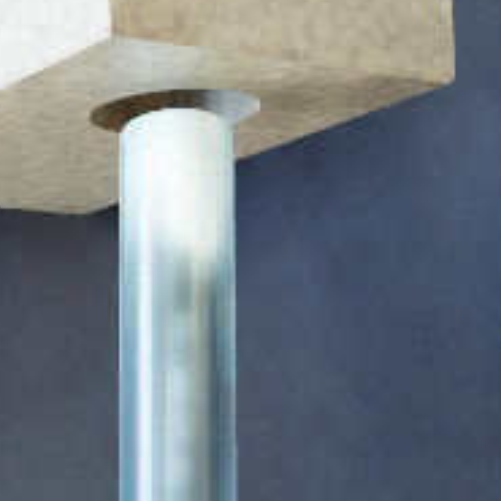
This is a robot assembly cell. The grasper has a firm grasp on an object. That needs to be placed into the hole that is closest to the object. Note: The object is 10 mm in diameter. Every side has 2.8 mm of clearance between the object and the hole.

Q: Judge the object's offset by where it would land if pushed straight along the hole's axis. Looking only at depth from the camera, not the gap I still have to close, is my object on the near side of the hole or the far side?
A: It's on the near side.
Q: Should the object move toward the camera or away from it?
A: away
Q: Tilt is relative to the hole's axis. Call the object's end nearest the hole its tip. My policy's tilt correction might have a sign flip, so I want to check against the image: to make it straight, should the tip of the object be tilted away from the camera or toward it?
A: The tip should be tilted toward the camera.
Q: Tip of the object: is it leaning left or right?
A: Right.
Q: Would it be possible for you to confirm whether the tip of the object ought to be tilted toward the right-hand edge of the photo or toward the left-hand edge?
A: It ought to be tilted toward the left-hand edge.
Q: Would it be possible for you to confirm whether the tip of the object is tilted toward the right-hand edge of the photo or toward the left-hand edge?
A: It is tilted toward the right-hand edge.
